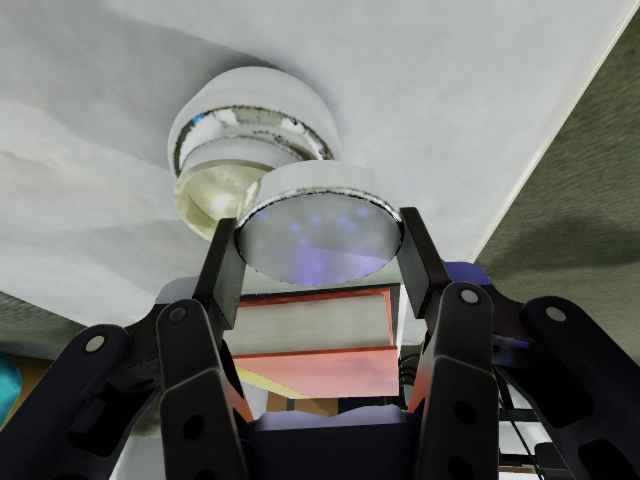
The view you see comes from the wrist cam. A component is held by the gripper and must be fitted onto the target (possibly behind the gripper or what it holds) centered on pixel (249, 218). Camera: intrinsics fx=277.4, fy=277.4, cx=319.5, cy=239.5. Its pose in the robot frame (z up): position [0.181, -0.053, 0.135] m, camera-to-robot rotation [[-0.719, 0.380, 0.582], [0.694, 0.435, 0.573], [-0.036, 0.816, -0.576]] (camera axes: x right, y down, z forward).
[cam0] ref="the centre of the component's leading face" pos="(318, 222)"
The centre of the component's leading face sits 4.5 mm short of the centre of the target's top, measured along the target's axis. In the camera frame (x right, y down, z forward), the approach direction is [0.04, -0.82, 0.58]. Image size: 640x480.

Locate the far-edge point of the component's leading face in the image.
(306, 262)
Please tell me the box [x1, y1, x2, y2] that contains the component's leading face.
[238, 159, 398, 262]
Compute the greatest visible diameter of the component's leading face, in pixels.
160 px
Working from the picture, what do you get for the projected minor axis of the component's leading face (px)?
103 px
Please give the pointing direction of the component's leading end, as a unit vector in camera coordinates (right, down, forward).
[-0.04, -0.82, 0.58]
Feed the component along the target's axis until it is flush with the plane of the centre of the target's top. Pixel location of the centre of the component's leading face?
(319, 214)
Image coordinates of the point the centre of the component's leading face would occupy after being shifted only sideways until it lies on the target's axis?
(247, 226)
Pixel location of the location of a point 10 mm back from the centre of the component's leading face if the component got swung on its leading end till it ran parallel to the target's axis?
(317, 243)
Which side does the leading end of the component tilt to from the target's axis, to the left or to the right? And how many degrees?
Left, 4°
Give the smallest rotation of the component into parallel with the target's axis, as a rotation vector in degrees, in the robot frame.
[3, 3, 0]
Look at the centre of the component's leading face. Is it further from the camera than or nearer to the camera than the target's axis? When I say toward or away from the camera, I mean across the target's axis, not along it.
Nearer
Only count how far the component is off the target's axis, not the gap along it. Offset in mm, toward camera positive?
9.7 mm
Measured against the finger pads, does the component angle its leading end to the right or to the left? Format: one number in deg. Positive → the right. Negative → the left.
0
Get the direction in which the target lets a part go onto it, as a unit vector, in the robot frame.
[0.00, 0.00, -1.00]
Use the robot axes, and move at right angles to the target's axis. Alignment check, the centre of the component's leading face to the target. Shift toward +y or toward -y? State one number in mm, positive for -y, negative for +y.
17.9
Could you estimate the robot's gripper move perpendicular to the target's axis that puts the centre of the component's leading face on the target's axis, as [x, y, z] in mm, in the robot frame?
[24.1, -17.9, 0.0]
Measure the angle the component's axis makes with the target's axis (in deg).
5°
